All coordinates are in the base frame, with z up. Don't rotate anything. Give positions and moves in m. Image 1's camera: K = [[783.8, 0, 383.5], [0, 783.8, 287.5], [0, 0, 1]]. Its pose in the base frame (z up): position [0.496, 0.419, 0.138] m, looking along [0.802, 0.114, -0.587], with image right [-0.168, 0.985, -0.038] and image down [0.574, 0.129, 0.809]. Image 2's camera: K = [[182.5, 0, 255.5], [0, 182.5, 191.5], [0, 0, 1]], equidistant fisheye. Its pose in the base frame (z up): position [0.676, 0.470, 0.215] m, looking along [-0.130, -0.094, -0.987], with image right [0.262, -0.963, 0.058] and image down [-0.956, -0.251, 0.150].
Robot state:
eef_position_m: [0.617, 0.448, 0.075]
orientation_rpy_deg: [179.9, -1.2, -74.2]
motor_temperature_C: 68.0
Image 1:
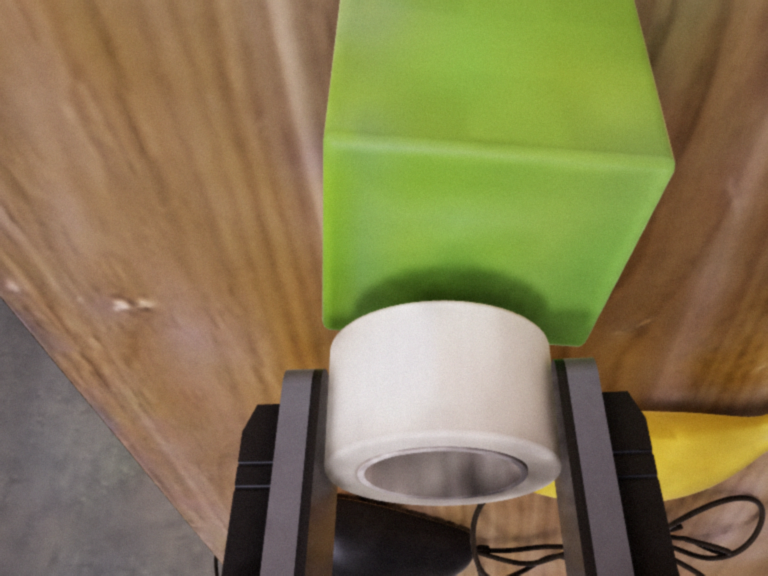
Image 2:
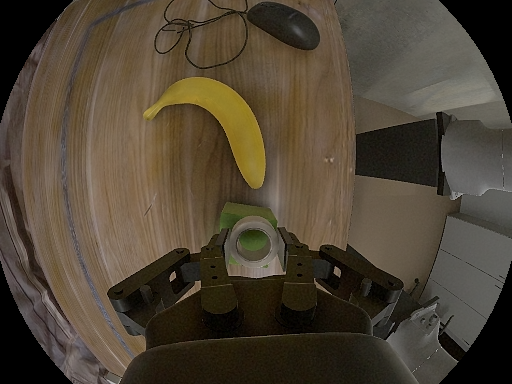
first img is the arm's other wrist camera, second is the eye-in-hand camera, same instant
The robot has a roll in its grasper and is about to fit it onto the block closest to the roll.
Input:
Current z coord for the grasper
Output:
0.075 m
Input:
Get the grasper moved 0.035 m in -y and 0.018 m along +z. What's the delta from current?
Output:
[0.000, -0.035, 0.018]
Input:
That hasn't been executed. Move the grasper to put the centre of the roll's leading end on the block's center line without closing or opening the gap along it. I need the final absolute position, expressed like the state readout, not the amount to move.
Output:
[0.604, 0.452, 0.075]
